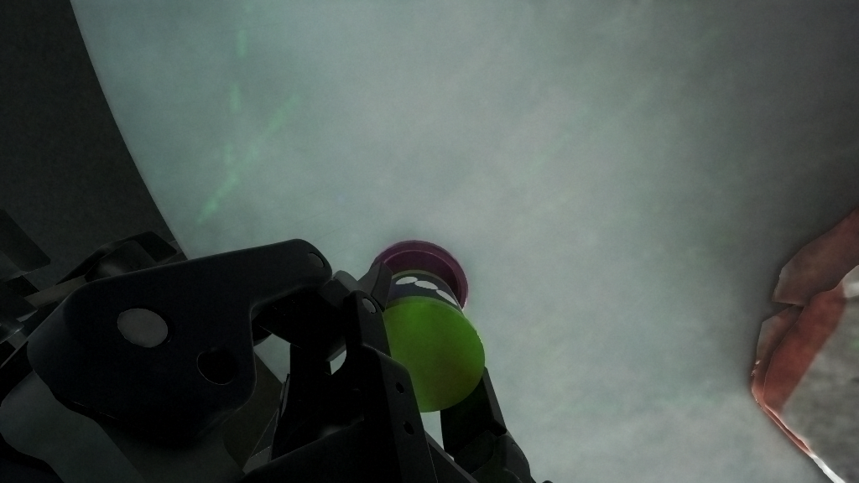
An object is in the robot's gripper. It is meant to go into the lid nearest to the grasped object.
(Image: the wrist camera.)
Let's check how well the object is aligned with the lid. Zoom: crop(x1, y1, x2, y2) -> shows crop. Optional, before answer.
crop(310, 220, 500, 410)
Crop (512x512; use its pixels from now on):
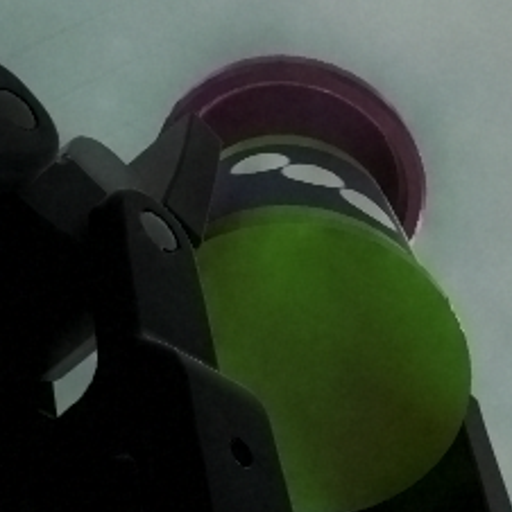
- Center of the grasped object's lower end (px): (286, 225)
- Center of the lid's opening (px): (287, 191)
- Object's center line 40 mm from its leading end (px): (283, 349)
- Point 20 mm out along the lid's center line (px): (279, 240)
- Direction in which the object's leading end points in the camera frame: [-0.02, -0.27, 0.96]
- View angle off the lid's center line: 24 degrees
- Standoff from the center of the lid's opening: 4.9 mm
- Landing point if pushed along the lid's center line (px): (288, 214)
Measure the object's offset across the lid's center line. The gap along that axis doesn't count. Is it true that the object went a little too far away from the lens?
Yes
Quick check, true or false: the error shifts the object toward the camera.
False
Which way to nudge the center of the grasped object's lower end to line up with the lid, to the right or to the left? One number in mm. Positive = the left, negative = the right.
0.9
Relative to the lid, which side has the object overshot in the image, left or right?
Right
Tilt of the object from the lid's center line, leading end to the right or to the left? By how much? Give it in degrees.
Left, 3 degrees
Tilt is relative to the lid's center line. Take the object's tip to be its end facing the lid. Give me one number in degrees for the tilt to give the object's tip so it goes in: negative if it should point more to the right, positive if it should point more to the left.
-3°
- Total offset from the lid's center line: 4.6 mm
